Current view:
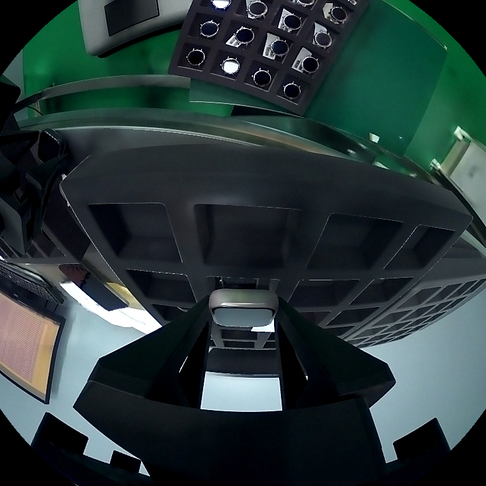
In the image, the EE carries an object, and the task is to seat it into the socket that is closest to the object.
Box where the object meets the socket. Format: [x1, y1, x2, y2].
[150, 180, 360, 390]
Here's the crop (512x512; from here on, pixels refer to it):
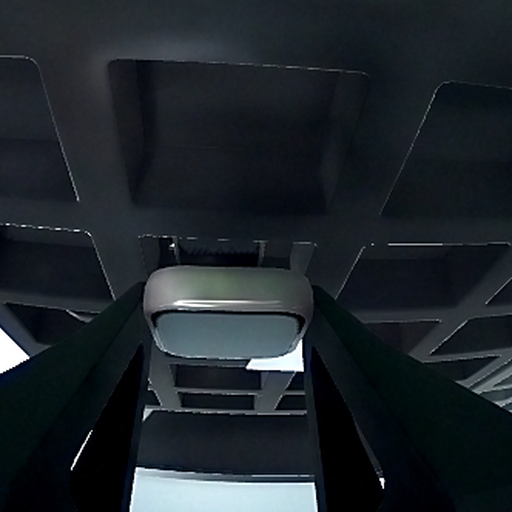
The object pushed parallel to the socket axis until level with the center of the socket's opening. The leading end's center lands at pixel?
(231, 187)
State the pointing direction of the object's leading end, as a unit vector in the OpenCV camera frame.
[0.02, -0.79, 0.61]
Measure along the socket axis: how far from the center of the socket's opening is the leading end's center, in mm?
33 mm
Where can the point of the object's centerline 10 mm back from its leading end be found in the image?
(227, 334)
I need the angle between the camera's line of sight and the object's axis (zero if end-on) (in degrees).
69.0 degrees
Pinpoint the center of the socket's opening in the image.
(234, 152)
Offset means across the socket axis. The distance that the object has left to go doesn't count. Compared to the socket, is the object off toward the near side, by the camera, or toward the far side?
Toward the far side, 15 mm.
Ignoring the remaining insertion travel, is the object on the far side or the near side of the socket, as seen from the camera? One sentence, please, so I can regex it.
It is on the far side.
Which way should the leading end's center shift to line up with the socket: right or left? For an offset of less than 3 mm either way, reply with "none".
none
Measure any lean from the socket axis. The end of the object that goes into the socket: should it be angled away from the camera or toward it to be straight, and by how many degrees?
Away from the camera, 3.5°
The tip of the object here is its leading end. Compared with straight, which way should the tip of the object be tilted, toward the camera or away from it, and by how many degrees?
Away from the camera, 3.5°
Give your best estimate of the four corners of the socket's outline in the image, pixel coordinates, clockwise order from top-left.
(103, 59), (376, 74), (327, 219), (130, 209)
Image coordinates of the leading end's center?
(228, 295)
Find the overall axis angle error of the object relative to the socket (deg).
3.5 degrees
